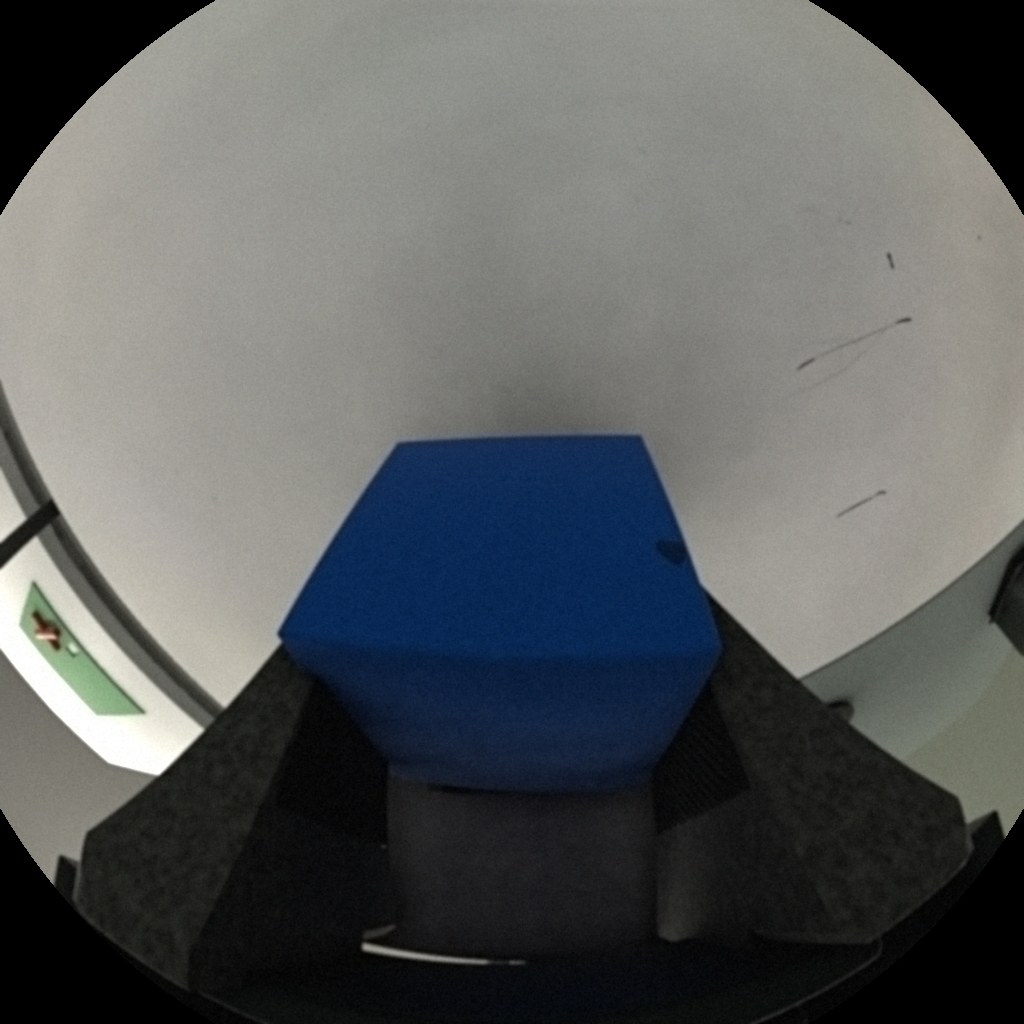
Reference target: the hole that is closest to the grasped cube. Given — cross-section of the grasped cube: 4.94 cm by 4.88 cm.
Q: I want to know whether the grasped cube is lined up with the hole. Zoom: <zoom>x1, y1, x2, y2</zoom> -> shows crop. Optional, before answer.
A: <zoom>60, 370, 690, 1000</zoom>
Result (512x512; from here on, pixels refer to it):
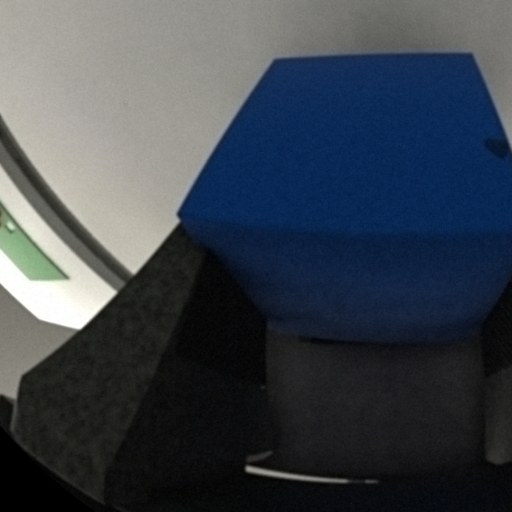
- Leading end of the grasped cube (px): (375, 258)
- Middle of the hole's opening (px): (384, 274)
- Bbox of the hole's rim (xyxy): [298, 214, 473, 342]
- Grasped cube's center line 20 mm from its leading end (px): (371, 216)
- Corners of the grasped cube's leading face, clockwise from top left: (308, 191), (455, 192), (470, 341), (272, 331)
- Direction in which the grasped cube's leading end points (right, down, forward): [0.07, 0.81, 0.58]
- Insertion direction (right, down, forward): [0.08, 0.87, 0.48]
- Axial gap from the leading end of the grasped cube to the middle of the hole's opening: 16.1 mm
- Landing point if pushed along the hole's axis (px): (378, 288)
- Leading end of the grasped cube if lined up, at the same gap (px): (381, 244)

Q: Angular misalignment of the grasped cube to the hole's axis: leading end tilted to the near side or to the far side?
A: Far side

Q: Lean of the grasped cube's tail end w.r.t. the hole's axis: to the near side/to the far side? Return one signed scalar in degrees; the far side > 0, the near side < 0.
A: -6

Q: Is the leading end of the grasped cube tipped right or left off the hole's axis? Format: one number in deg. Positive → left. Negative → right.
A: 0

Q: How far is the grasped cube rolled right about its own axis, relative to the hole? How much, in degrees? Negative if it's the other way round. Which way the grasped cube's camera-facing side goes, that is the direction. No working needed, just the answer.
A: -4

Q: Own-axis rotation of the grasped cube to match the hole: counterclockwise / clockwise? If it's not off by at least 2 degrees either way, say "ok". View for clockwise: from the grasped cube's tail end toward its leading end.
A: Counterclockwise

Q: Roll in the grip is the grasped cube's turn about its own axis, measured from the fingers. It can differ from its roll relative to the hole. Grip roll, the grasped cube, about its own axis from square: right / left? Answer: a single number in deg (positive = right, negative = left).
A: -7

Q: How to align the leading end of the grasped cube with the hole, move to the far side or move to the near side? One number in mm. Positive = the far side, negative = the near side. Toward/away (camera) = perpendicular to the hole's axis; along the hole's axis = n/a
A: 5.2

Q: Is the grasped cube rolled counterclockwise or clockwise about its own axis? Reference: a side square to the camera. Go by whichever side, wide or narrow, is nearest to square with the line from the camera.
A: Clockwise
